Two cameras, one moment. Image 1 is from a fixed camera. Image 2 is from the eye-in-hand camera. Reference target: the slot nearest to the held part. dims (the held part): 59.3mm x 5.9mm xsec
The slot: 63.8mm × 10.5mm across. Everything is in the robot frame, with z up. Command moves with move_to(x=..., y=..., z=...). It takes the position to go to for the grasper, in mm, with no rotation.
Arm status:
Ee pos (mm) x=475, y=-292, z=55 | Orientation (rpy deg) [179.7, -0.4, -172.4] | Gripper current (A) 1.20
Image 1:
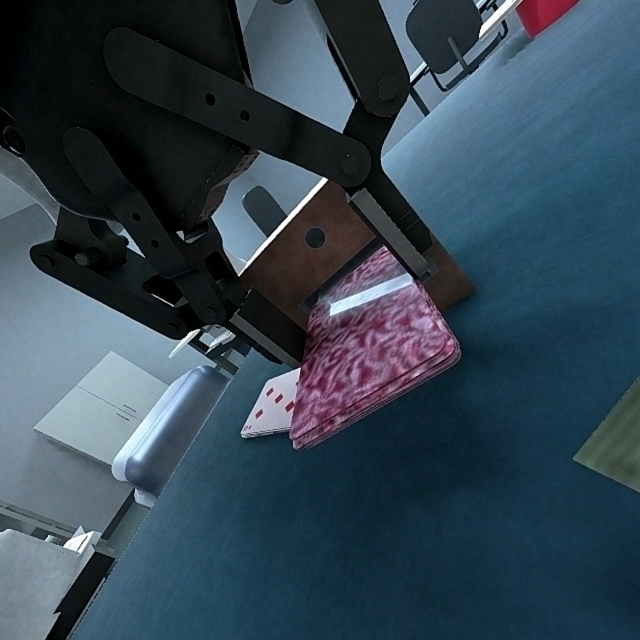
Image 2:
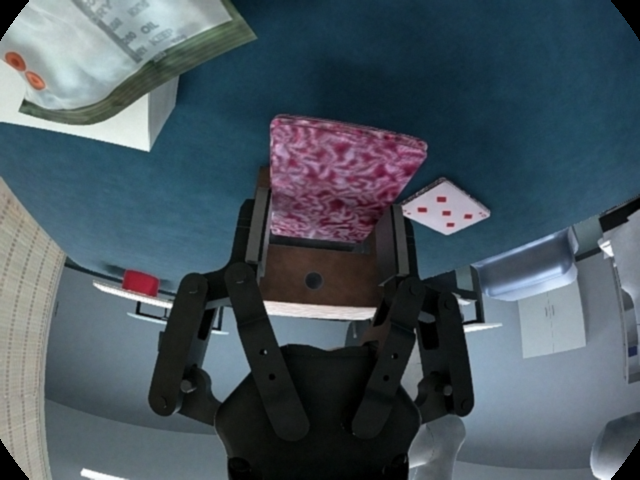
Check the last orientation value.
[179.7, -0.4, -172.4]
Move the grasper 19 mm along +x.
move_to(x=494, y=-292, z=55)
